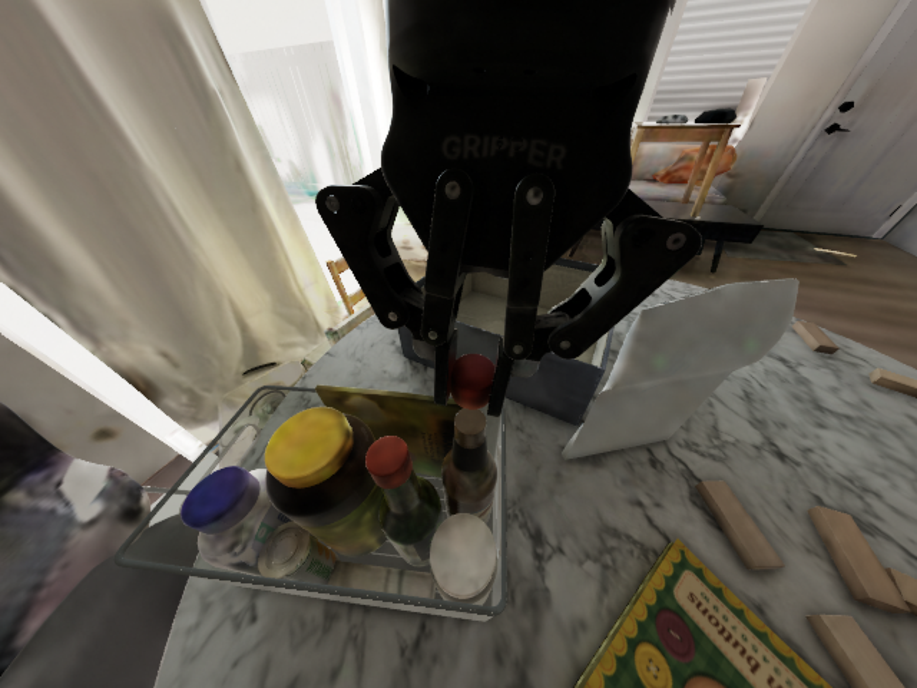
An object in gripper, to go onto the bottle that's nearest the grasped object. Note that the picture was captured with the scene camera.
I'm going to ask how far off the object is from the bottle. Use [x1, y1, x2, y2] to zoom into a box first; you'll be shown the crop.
[400, 300, 550, 450]
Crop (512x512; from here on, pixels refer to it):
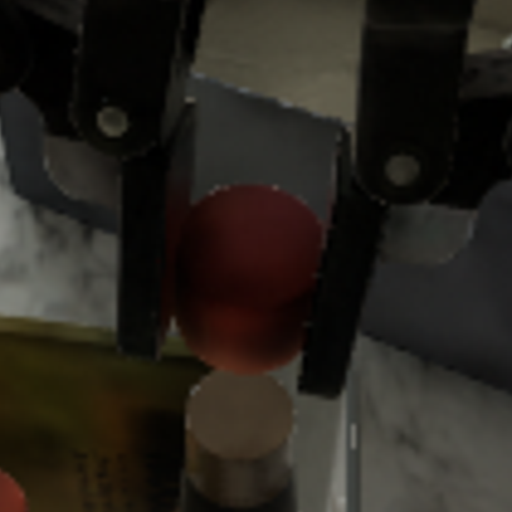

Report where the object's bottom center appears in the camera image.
[245, 308]

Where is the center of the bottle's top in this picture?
[240, 411]

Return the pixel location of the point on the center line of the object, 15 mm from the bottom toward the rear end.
[251, 259]

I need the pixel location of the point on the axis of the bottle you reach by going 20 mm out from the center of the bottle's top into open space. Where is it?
[240, 349]

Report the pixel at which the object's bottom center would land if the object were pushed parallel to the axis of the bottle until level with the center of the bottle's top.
[243, 411]

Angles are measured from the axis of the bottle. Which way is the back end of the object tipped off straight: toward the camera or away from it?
The back end is tipped toward the camera.

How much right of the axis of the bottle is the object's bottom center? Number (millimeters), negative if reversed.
0.7
